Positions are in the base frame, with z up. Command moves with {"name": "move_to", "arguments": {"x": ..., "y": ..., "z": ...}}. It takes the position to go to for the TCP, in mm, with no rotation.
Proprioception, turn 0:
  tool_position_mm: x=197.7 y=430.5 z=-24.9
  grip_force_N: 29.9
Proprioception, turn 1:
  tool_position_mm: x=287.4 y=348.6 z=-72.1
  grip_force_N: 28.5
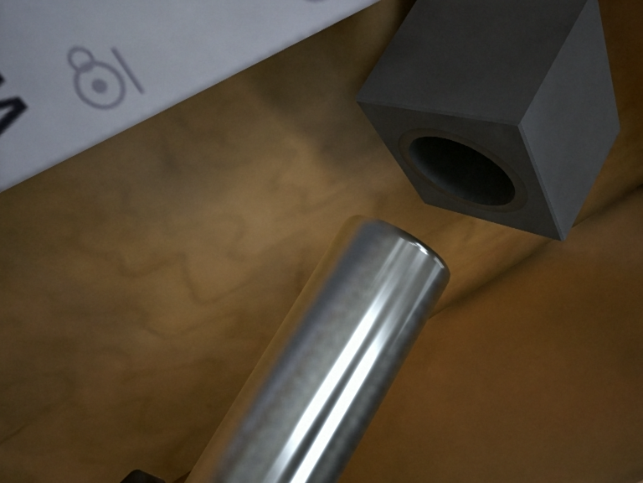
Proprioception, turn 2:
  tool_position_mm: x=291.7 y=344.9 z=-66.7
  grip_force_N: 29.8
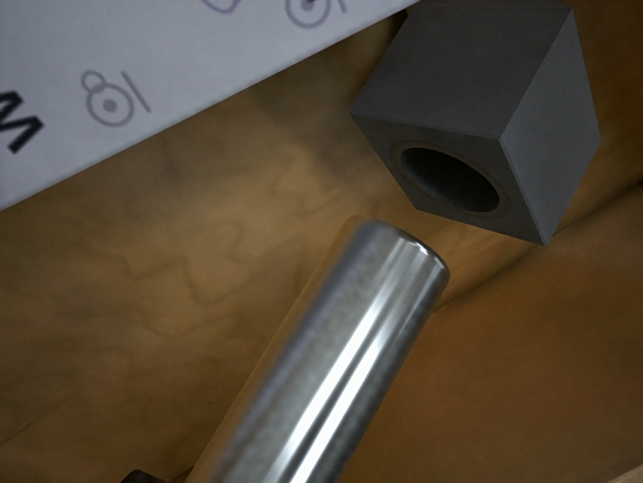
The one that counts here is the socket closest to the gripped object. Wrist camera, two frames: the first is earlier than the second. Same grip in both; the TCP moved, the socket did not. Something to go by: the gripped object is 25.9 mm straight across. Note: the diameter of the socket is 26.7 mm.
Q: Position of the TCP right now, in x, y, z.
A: x=291.7 y=344.9 z=-66.7
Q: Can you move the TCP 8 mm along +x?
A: {"name": "move_to", "arguments": {"x": 299.7, "y": 344.9, "z": -66.7}}
